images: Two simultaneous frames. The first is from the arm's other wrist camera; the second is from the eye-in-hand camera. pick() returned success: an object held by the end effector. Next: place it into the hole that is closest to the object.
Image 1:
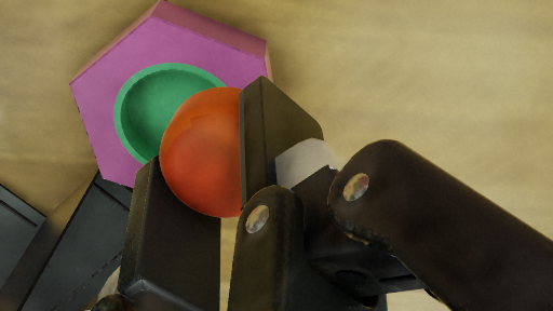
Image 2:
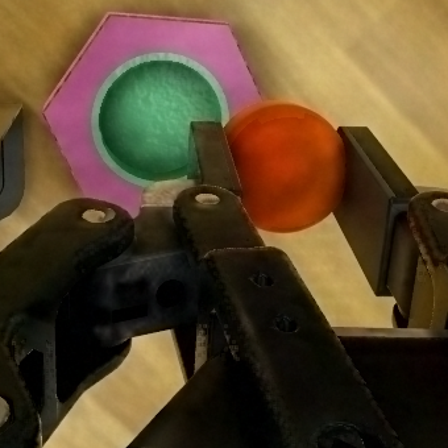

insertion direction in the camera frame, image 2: [-0.05, -0.13, 0.99]
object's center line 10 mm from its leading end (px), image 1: [222, 162]
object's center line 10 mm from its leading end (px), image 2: [283, 169]
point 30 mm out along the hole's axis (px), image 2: [173, 145]
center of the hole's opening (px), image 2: [160, 121]
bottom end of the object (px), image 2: [273, 161]
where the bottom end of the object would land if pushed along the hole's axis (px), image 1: [240, 82]
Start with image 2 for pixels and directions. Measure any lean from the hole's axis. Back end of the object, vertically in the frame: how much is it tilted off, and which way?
4°, up
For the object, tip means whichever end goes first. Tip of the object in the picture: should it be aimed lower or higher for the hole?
higher
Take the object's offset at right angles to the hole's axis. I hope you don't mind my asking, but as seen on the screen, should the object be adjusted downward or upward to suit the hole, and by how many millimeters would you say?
Upward, 3.1 mm
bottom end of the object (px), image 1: [229, 141]
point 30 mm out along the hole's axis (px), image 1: [159, 177]
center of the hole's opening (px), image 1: [178, 123]
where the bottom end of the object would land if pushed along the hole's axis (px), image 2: [241, 131]
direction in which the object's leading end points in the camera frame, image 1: [0.09, -0.50, 0.86]
